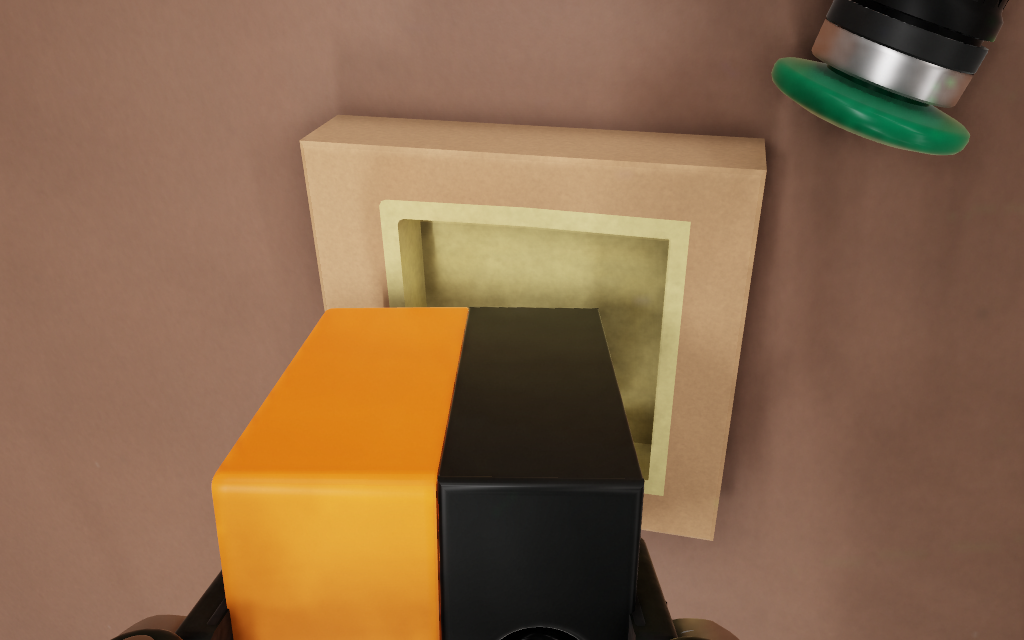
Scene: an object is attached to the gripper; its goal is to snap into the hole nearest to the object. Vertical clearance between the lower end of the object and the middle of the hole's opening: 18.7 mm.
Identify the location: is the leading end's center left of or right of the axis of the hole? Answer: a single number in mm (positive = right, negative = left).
-7
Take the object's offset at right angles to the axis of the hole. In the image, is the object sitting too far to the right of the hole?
No
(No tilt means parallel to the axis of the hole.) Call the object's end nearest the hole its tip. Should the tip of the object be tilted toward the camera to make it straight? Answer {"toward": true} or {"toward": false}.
{"toward": true}
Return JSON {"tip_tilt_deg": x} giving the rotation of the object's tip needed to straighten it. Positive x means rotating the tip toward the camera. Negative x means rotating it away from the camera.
{"tip_tilt_deg": 14}
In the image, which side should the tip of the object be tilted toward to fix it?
Right
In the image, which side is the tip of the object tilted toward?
Left
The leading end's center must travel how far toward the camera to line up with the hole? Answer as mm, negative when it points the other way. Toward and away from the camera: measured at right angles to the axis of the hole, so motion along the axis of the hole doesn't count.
17
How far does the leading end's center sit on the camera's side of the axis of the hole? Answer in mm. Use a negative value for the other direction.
-17
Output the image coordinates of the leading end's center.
(464, 436)
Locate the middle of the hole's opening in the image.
(529, 355)
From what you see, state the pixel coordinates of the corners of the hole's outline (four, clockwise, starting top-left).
(396, 215), (669, 238), (648, 481), (418, 447)
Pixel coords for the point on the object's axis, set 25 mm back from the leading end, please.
(456, 490)
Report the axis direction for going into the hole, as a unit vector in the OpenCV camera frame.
[0.24, -0.49, 0.84]
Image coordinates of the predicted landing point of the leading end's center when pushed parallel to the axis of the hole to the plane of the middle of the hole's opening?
(484, 393)
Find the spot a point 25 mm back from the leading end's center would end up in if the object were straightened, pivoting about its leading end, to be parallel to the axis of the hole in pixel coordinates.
(432, 504)
